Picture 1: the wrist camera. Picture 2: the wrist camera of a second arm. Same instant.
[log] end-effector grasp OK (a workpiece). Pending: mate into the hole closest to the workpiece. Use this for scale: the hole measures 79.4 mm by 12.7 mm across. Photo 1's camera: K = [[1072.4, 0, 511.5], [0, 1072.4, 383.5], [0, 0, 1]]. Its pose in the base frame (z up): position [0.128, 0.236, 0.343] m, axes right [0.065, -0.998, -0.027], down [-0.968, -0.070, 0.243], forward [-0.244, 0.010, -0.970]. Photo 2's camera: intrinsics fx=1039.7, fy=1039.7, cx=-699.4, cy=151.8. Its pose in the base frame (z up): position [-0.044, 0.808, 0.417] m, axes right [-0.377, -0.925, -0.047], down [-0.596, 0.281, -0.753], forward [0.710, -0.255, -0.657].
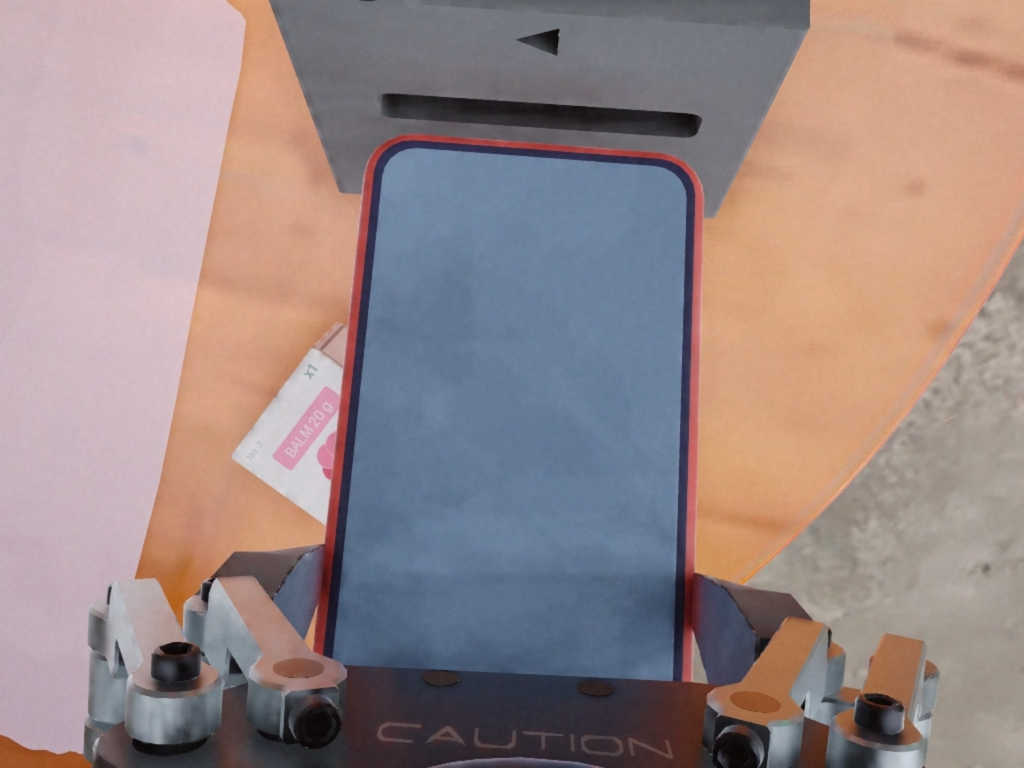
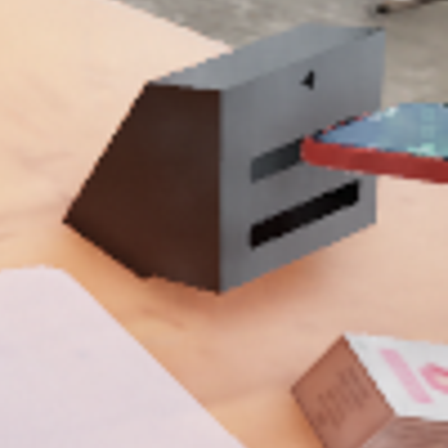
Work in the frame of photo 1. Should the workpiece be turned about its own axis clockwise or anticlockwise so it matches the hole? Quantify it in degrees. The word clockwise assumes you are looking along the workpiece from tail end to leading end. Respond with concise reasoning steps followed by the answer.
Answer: Across its leading end, its midline runs from (394, 139) to (678, 160)
Matched to the hole, that would run from (394, 140) to (678, 158)
So it's rolled about 1° clockwise
Answer: Anticlockwise, 1 degree
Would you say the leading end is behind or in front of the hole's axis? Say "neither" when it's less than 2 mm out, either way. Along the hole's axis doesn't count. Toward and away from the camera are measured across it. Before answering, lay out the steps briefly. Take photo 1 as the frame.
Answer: Photo 1: leading end at (536, 149), hole at (539, 115)
Photo 2: leading end at (346, 130), hole at (307, 148)
Let g be the gap along the axis, d the offset away from photo 1's camera, and s the offset to the right in photo 1
s ≈ 0.0 mm
In photo 1 it looks 7.7 mm out along the axis: 0.89 g + 0.46 d = 7.7
In photo 2 it looks -10.4 mm across the axis (down is positive): 0.93 d - 0.37 s = -10.4
Solving: g = 14.4 mm, d = -11.2 mm
Answer: In front
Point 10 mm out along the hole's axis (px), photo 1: (536, 153)
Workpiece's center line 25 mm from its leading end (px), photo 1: (530, 250)
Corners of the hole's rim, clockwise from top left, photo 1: (375, 92), (704, 114), (695, 138), (381, 117)
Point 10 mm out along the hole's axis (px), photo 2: (333, 151)
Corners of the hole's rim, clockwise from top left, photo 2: (250, 159), (363, 112), (362, 137), (249, 184)
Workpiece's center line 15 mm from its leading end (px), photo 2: (388, 135)
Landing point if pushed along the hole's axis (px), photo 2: (308, 125)
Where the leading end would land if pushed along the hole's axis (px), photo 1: (540, 93)
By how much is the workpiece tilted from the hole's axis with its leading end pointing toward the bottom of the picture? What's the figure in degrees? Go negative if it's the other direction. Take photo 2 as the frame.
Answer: 1
